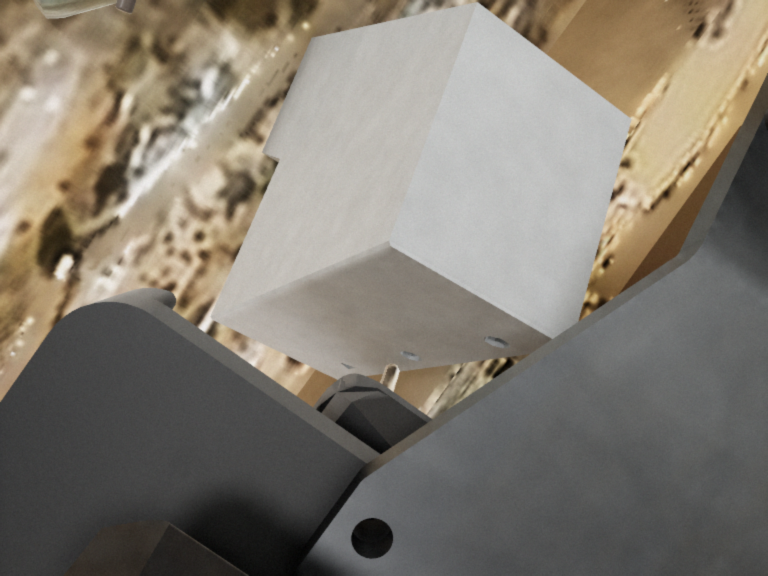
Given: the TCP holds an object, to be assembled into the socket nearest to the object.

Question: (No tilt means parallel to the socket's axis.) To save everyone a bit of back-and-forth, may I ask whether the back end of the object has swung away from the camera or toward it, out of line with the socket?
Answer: Toward
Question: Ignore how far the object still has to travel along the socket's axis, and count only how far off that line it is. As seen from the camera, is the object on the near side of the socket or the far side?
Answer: far
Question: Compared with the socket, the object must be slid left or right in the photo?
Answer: Right
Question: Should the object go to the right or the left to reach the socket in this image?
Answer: The right
